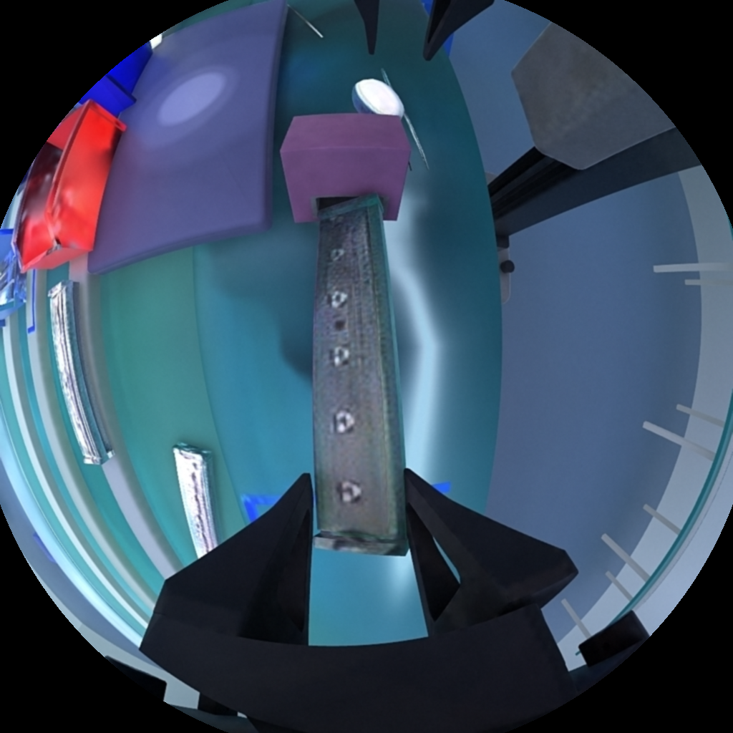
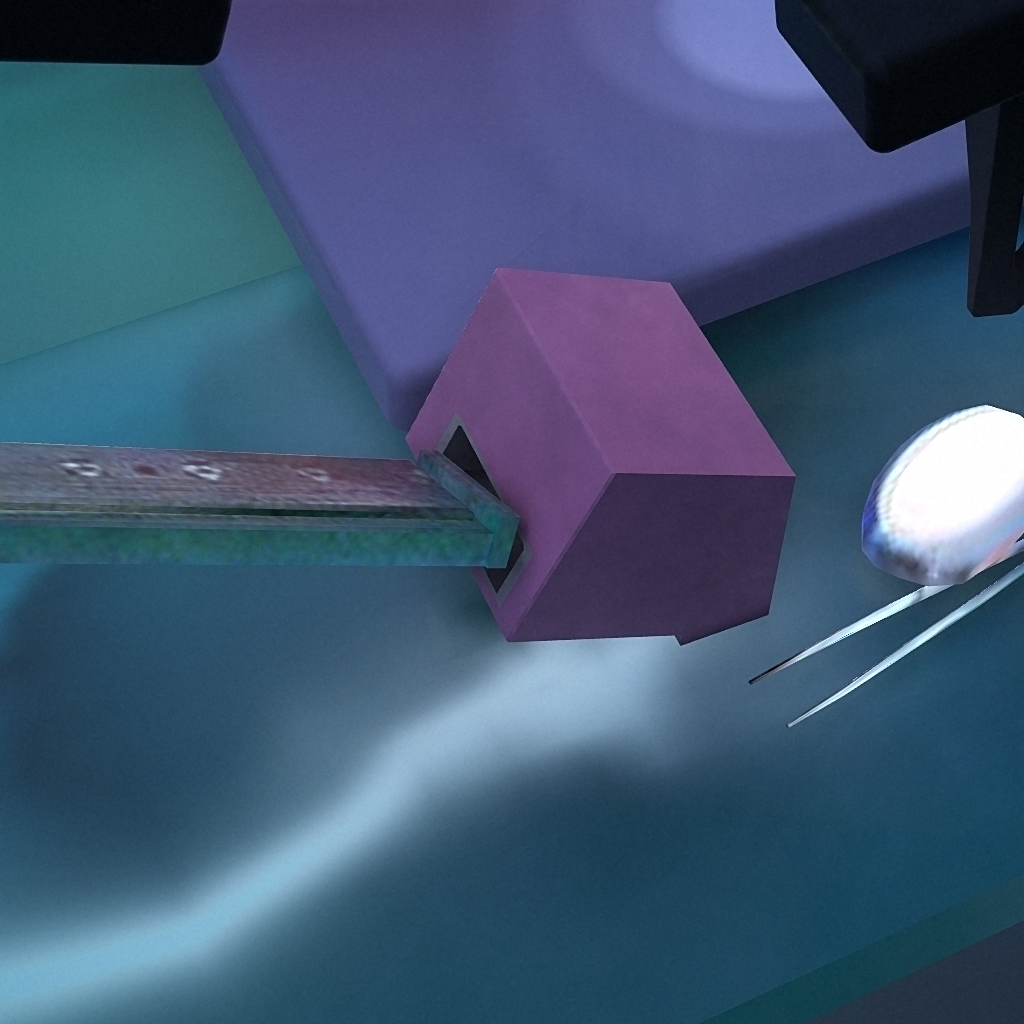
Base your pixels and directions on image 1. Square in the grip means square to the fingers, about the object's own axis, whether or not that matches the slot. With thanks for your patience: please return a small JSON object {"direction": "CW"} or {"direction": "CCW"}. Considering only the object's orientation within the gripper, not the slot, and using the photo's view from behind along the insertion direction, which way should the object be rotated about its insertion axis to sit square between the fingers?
{"direction": "CW"}
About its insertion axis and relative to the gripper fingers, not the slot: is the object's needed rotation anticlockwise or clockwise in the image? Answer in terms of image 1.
clockwise
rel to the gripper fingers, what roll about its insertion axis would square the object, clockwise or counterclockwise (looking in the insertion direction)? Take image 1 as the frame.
clockwise
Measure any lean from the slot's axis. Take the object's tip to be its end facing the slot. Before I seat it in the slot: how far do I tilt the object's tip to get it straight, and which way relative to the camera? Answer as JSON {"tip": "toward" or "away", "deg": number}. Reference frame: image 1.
{"tip": "toward", "deg": 2}
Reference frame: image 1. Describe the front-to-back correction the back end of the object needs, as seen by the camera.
Leaning away from the camera
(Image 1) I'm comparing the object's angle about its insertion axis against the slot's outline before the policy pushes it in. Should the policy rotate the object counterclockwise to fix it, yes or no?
No.
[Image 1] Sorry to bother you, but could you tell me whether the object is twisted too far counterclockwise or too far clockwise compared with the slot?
Counterclockwise
